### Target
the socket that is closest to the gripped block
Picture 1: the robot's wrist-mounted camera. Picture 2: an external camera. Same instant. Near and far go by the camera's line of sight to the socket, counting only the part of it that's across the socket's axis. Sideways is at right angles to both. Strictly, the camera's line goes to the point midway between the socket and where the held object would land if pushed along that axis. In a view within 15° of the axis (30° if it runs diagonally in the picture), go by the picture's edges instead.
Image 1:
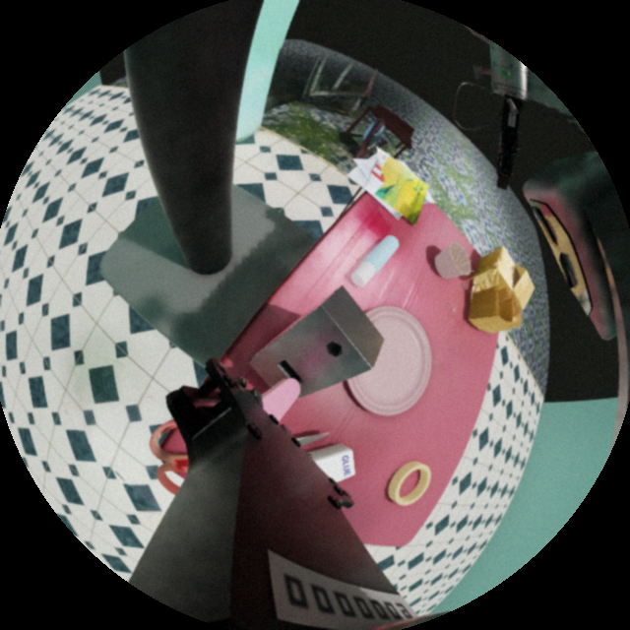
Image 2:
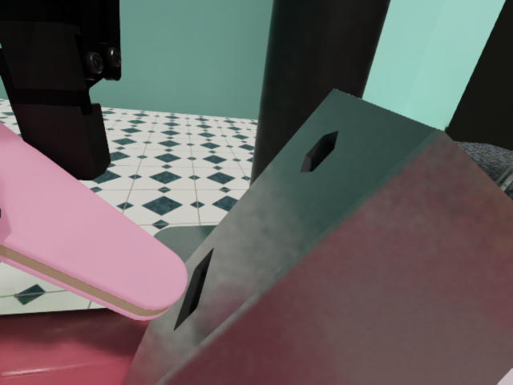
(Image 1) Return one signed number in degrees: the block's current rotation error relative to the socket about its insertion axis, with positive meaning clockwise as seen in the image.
9
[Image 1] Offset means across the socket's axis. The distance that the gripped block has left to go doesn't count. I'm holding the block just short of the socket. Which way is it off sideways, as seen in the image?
Right.
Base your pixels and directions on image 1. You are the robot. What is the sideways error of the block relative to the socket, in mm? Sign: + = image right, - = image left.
+8.3 mm
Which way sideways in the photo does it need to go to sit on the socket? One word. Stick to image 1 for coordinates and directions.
left
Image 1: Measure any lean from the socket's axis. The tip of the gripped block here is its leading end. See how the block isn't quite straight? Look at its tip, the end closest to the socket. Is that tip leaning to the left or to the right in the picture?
Right
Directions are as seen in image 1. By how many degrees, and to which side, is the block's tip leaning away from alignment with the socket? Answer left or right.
5 degrees, right
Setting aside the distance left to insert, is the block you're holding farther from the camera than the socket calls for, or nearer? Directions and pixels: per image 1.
Farther
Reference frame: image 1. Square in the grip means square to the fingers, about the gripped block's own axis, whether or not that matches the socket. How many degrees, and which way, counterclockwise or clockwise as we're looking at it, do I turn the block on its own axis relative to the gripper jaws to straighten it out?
10 degrees counterclockwise
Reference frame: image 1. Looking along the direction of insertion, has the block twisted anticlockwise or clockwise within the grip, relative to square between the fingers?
clockwise
